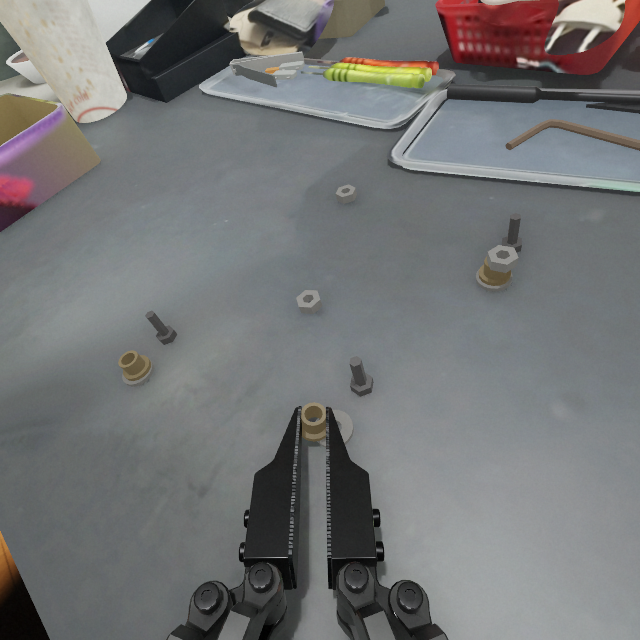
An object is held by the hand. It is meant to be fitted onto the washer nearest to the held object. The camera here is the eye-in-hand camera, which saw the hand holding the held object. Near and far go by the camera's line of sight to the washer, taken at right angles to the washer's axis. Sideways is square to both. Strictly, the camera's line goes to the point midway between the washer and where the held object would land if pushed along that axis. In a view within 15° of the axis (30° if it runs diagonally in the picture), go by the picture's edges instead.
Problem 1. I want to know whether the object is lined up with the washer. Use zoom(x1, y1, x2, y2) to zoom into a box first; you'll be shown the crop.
zoom(270, 360, 380, 470)
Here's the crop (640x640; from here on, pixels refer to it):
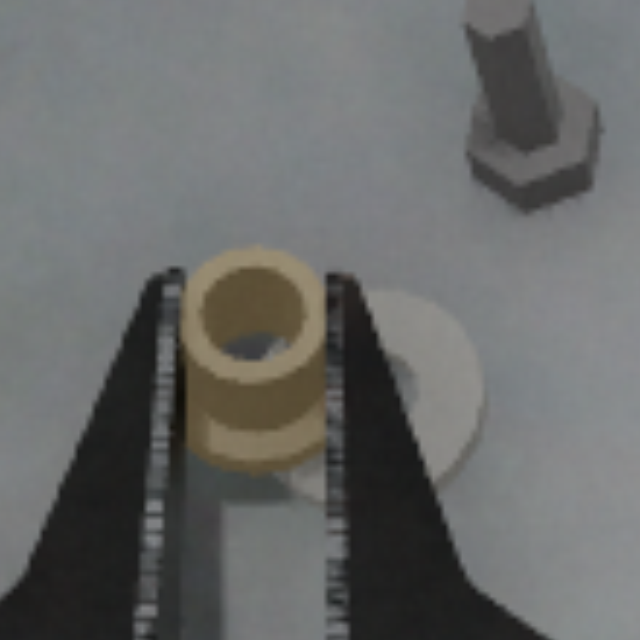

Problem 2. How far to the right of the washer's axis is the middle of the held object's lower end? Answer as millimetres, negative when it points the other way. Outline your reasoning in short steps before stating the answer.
Lower end at (258,378), washer at (367,394)
Gap along the axis ≈ 2.0 mm
Pushed straight on, it lands at (265,391)
Its miss has a component of 89.9 px to the left
Scale that way ≈ 14.72 px/mm
Offset = 89.9 / 14.72 = 6.1 mm
Answer: -6.1

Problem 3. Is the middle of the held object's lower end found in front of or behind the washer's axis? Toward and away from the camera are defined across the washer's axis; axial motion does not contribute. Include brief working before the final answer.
Lower end at (258,378), washer at (367,394)
Gap along the axis ≈ 2.0 mm
Pushed straight on, it lands at (265,391)
Its miss has a component of 49.6 px away from the viewer
Scale that way ≈ 13.2 px/mm
Offset = 49.6 / 13.2 = 3.8 mm
Answer: behind

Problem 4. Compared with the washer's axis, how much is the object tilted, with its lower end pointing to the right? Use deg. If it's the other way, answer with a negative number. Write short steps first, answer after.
Lower end at (258,378)
10 mm back along its center line: (252,305)
If it were straight, that would be at (222,310)
The difference has a component of 28.7 px to the right
At about 15.47 px/mm, that's 28.7 / 15.47 = 1.9 mm
Its top leans asin(1.9 / 10) = 11° that way, so its lower end points to the left
Answer: -11
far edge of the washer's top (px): (320,302)
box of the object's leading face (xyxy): [157, 289, 359, 473]
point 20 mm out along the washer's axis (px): (302,252)
